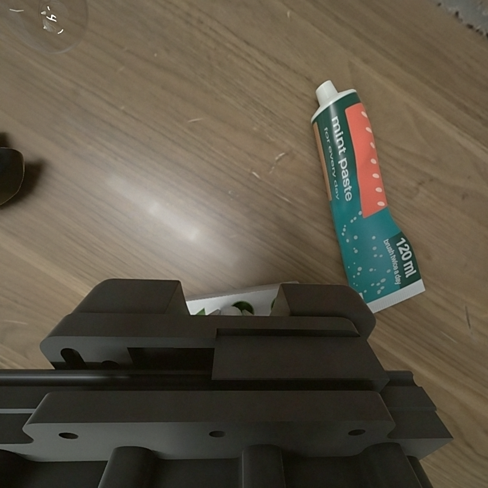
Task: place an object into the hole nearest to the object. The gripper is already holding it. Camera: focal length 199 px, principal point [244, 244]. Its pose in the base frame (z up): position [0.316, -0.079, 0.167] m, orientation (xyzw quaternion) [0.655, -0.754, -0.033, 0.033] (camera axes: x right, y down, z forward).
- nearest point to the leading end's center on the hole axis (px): [241, 314]
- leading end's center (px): [231, 316]
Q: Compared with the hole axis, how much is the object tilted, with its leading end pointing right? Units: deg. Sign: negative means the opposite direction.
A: -5
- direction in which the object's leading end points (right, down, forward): [-0.09, -0.11, 0.99]
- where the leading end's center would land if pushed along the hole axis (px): [231, 315]
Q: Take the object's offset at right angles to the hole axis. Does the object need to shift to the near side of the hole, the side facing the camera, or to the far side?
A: near
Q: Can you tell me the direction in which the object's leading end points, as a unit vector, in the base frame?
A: [0.03, 0.08, -1.00]
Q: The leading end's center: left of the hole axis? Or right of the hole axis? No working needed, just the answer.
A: left
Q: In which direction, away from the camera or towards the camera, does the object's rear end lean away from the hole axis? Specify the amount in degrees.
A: away, 1 deg
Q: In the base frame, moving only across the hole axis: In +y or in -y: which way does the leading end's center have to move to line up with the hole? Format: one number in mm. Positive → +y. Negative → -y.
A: -9
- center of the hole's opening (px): [241, 313]
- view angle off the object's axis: 27 deg
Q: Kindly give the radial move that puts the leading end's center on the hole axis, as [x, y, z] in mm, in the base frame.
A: [1.1, -8.5, 0.0]
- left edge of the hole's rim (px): [229, 312]
